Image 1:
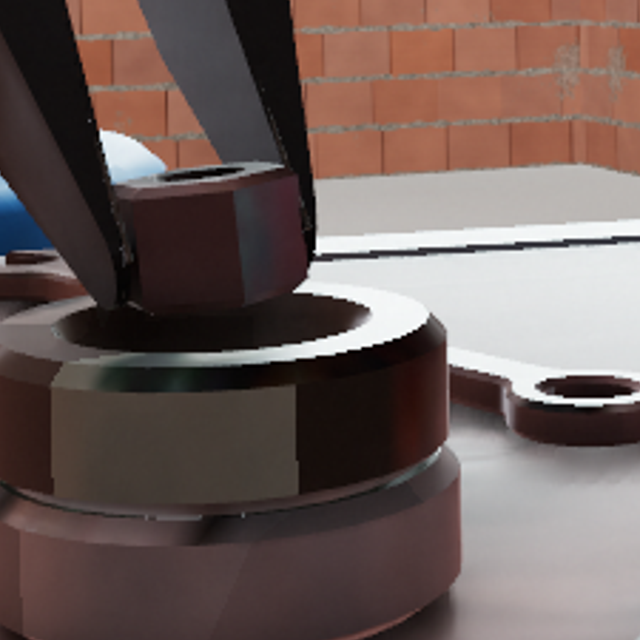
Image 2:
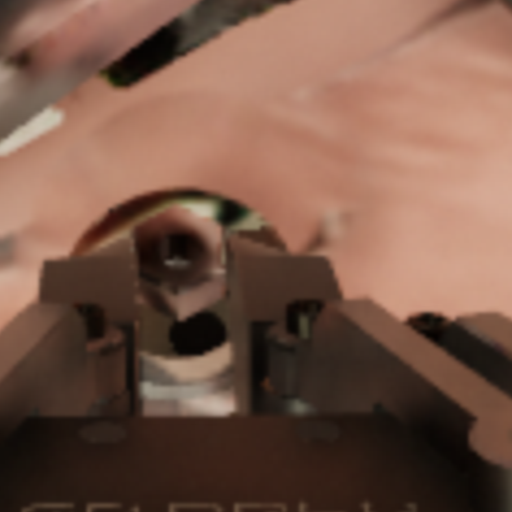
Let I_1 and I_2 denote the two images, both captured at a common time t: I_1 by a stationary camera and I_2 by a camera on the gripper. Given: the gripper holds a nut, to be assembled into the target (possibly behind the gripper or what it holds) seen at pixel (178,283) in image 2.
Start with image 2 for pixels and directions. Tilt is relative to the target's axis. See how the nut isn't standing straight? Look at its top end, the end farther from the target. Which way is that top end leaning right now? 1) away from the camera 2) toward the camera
2
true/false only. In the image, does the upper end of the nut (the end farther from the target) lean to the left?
false
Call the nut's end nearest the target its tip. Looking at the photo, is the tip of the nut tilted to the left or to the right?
To the left.
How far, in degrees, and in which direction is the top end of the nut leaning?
4.5° to the right
